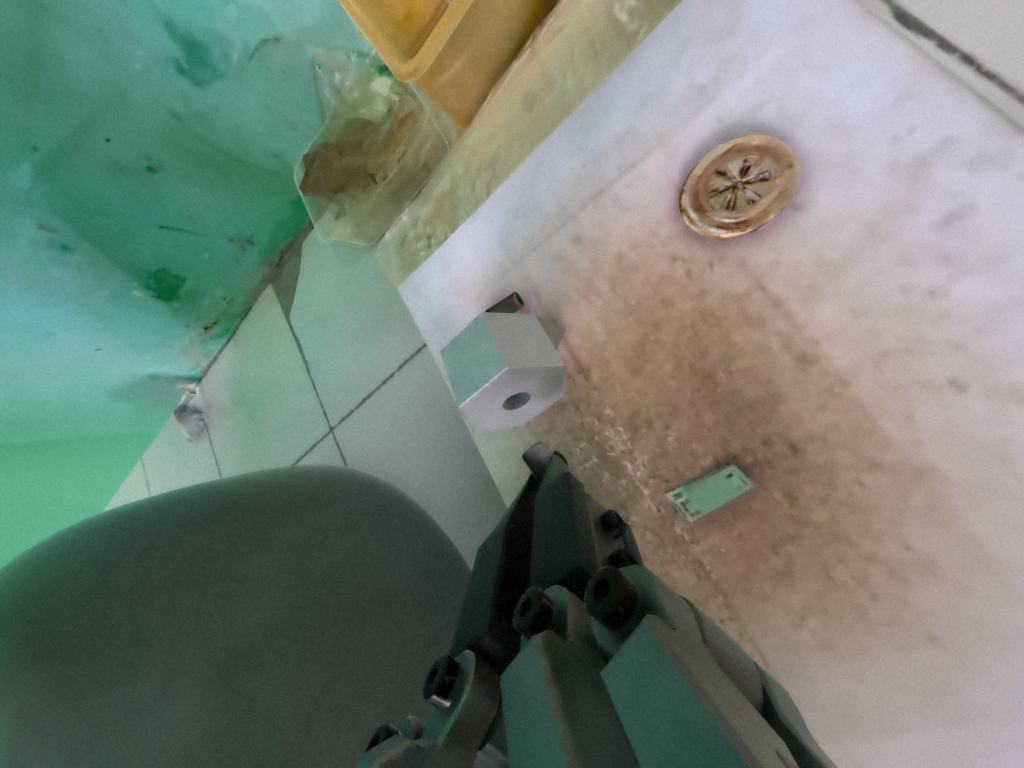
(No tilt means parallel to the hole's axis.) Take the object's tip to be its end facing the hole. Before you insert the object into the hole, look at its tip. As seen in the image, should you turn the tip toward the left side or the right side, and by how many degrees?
The right side, 11 degrees
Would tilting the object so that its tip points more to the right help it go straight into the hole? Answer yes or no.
yes
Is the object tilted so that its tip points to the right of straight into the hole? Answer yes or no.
no
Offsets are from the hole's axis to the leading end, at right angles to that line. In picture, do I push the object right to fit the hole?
Yes
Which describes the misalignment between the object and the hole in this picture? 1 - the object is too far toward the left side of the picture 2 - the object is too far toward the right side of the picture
1
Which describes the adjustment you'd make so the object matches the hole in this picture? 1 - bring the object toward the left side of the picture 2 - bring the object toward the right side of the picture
2
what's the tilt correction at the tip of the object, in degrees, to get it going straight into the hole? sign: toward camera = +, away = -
-4°
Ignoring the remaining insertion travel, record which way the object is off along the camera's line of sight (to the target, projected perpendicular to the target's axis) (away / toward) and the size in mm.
Toward, 2.3 mm
